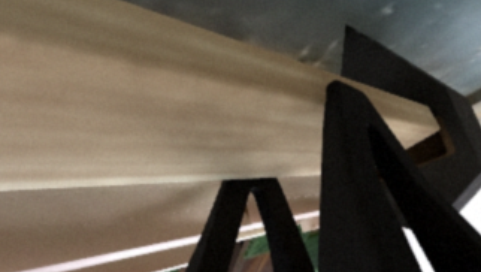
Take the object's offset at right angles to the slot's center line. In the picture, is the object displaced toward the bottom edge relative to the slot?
No

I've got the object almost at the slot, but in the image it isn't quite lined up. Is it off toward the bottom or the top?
top

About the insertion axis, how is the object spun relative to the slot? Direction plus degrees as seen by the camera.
CCW 6°

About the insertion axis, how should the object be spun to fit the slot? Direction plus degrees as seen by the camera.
CW 6°

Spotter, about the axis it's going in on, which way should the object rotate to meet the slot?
Clockwise

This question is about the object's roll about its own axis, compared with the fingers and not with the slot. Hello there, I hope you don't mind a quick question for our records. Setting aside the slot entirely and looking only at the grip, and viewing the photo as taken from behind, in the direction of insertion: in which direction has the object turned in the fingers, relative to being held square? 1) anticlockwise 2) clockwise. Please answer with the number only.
1

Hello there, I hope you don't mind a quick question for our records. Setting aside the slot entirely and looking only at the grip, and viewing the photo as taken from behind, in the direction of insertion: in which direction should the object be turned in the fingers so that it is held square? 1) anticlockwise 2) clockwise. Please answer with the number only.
2
